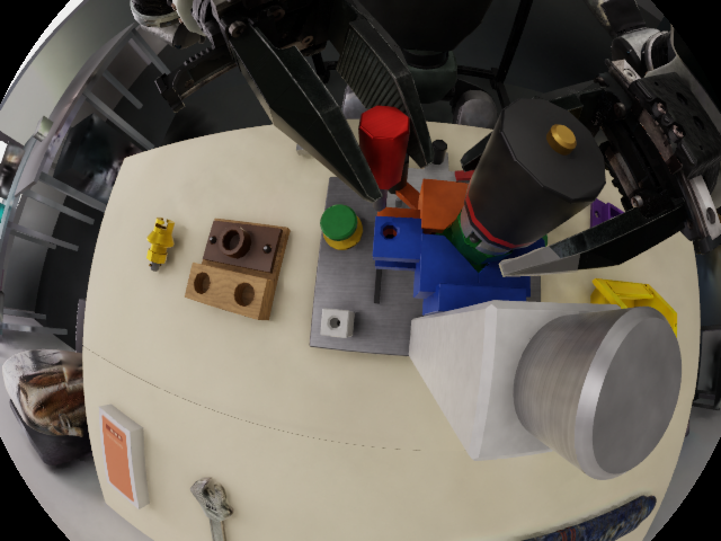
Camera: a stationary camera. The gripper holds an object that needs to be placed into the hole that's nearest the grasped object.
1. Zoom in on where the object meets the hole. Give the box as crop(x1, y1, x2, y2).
crop(310, 160, 430, 280)
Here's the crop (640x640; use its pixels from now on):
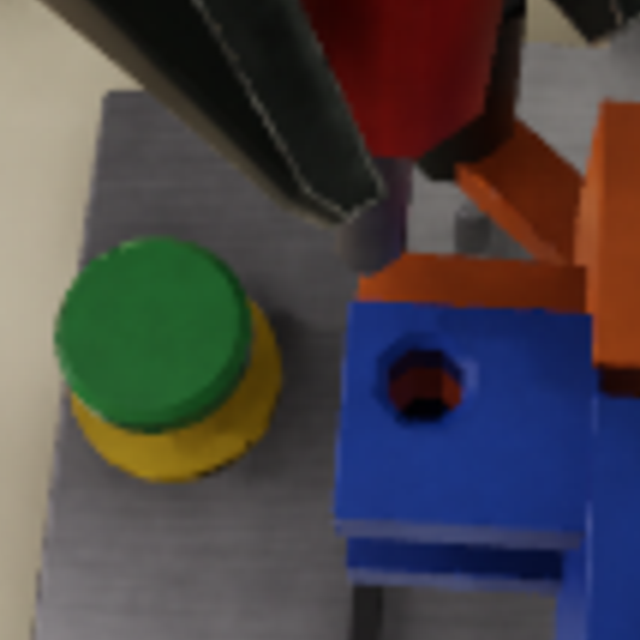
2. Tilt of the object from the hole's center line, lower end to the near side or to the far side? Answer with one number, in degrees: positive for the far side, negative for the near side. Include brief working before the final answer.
Lower end at x=366, y=265
30 mm back along its center line: x=378, y=94
If it were straight, that would be at x=348, y=103
The difference has a component of 7.3 px to the far side
At about 11.51 px/mm, that's 7.3 / 11.51 = 0.6 mm
Its back end leans asin(0.6 / 30) = 1° that way, so its lower end points to the near side
So: -1
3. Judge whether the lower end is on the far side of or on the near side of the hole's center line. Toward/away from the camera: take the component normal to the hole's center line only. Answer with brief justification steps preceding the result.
Lower end at x=366, y=265, hole at x=425, y=380
Gap along the axis ≈ 7.5 mm
Pushed straight in, it lands at x=369, y=296
Its miss has a component of 86.9 px to the far side
Scale that way ≈ 9.67 px/mm
Offset = 86.9 / 9.67 = 9.0 mm
So: Far side
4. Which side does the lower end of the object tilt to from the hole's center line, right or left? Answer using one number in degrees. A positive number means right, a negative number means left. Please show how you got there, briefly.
Lower end at x=366, y=265
30 mm back along its center line: x=378, y=94
If it were straight, that would be at x=348, y=103
The difference has a component of 30.7 px right
At about 13.44 px/mm, that's 30.7 / 13.44 = 2.3 mm
Its back end leans asin(2.3 / 30) = 4° that way, so its lower end points left
So: -4
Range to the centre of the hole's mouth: 14.0 cm
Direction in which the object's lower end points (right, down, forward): [0.03, 0.22, 0.98]
